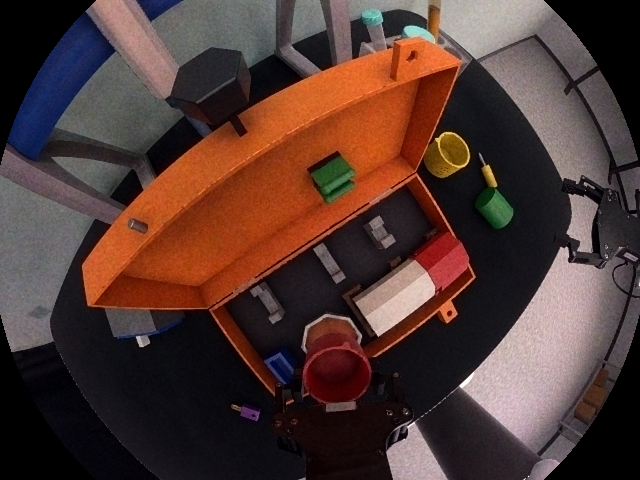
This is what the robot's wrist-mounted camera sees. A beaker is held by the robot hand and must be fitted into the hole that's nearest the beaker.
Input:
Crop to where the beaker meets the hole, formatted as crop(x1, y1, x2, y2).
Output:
crop(270, 300, 380, 410)
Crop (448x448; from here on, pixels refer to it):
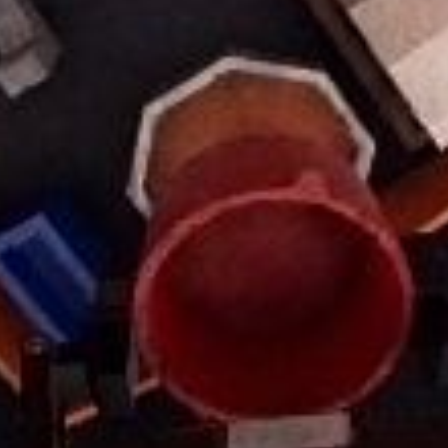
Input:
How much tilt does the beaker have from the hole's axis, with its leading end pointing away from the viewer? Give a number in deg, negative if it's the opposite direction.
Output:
6
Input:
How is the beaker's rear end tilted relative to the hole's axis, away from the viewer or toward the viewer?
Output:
Toward
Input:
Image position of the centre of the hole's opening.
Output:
[251, 172]
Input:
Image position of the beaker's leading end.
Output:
[264, 240]
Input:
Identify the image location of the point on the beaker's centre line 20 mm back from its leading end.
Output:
[268, 272]
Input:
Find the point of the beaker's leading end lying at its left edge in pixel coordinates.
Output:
[149, 255]
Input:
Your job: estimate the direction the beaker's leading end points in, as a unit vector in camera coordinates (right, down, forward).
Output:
[0.02, 0.14, 0.99]
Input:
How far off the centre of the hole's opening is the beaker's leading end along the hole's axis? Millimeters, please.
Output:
Unclear from this far: about 28 to 56 mm. A closer look would help.
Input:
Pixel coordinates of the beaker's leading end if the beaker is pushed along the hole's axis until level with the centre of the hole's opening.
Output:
[254, 174]
